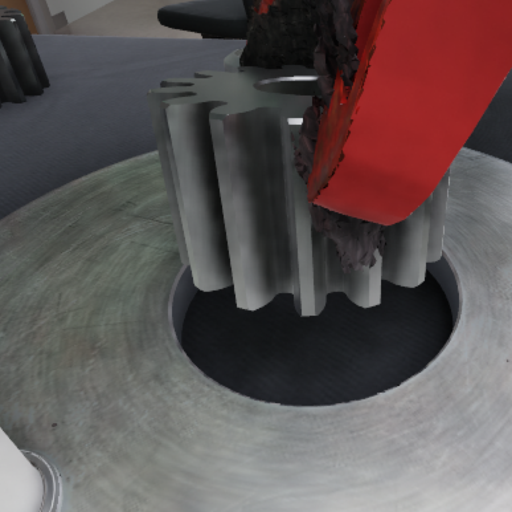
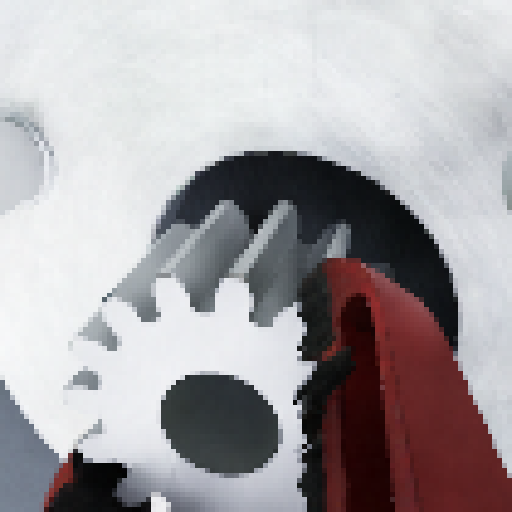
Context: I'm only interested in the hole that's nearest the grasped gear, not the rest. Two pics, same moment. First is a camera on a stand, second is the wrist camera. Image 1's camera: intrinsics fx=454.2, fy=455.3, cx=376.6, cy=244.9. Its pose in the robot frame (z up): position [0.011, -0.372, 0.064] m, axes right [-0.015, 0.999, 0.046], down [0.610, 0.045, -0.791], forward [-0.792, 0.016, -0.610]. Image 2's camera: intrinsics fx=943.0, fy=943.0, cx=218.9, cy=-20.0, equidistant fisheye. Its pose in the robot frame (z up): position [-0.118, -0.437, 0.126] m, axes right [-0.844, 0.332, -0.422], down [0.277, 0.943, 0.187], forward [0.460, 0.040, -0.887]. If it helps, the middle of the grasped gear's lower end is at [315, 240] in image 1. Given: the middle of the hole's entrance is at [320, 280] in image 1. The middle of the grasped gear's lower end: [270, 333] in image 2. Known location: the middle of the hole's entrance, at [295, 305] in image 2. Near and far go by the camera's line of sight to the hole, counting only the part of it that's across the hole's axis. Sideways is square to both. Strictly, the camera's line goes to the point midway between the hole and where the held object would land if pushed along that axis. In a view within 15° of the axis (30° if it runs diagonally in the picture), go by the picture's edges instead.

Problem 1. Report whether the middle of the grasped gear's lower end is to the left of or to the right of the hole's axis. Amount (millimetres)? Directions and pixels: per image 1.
0 mm
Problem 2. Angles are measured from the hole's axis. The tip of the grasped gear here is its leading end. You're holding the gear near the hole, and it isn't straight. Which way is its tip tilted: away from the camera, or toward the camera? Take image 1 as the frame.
toward
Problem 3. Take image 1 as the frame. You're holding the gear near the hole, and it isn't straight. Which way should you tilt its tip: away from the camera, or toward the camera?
away
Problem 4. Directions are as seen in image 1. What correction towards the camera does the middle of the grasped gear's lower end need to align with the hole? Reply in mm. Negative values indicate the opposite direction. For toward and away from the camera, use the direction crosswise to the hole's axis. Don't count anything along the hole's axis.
0
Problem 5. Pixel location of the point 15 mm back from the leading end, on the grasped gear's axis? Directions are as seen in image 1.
[312, 154]
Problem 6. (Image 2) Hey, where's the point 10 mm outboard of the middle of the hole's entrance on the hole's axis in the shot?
[270, 338]
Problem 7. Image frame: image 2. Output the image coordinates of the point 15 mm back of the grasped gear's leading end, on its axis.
[241, 384]
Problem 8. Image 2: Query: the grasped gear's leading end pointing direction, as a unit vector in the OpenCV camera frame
[0.29, -0.12, 0.95]
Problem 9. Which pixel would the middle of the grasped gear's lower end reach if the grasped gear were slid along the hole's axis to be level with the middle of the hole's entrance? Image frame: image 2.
[292, 303]
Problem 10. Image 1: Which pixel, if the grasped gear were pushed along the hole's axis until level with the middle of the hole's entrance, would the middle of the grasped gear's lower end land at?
[317, 281]
